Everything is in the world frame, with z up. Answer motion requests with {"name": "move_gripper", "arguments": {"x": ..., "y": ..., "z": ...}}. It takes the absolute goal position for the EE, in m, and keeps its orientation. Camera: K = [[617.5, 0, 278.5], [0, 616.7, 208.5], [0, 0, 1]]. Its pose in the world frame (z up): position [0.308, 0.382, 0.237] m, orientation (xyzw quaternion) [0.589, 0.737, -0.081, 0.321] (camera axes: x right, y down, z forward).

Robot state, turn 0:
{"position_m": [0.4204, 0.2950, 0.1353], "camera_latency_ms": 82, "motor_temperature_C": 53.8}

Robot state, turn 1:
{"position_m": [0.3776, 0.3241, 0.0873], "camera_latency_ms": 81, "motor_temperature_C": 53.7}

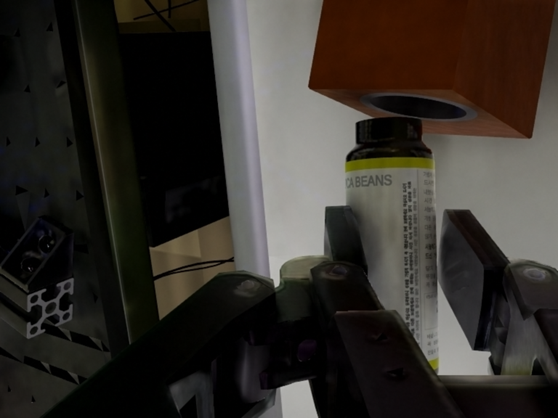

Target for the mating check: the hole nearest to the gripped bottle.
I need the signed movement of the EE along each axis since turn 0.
[-0.0428, 0.0291, -0.0480]

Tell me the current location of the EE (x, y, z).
[0.3776, 0.3241, 0.0873]
